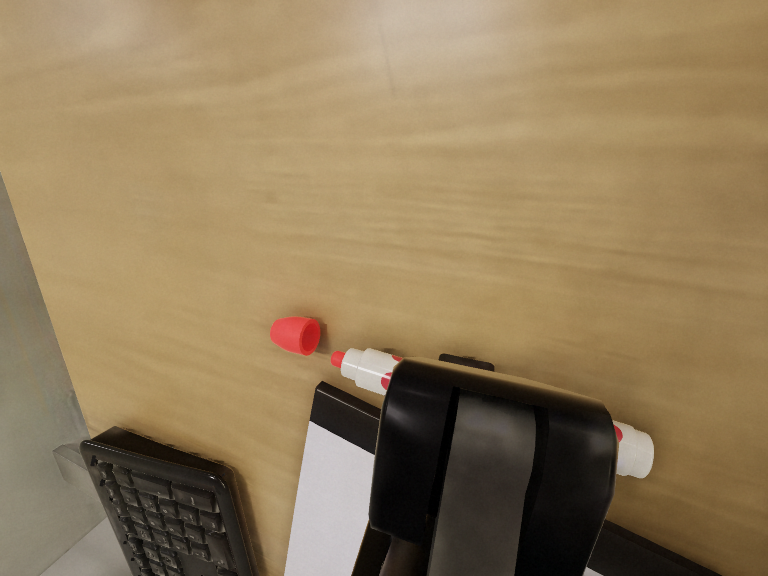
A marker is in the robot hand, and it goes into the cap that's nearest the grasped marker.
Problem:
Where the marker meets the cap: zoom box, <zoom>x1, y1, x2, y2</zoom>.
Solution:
<zoom>260, 270, 420, 430</zoom>
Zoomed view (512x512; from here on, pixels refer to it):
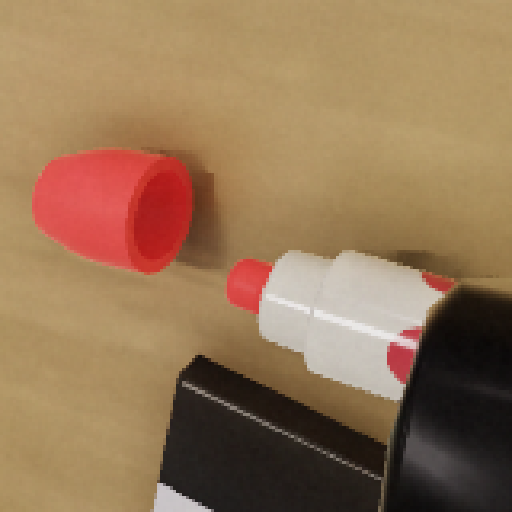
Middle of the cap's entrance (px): (160, 215)
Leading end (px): (232, 279)
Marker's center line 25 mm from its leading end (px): (399, 331)
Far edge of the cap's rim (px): (184, 220)
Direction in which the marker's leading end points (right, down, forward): [-0.92, -0.22, 0.31]
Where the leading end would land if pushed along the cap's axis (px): (138, 259)
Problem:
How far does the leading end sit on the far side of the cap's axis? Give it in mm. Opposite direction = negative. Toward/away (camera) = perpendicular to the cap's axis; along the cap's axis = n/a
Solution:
-3.0
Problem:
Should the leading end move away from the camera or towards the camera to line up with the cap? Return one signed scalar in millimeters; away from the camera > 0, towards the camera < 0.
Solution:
3.0
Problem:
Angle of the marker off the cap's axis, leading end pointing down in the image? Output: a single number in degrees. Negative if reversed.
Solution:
-5
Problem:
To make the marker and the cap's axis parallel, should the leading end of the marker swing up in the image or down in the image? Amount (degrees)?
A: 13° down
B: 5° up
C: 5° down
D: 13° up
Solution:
C
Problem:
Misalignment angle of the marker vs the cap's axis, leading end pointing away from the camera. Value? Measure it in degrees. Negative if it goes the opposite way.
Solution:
-5
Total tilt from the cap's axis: 7°
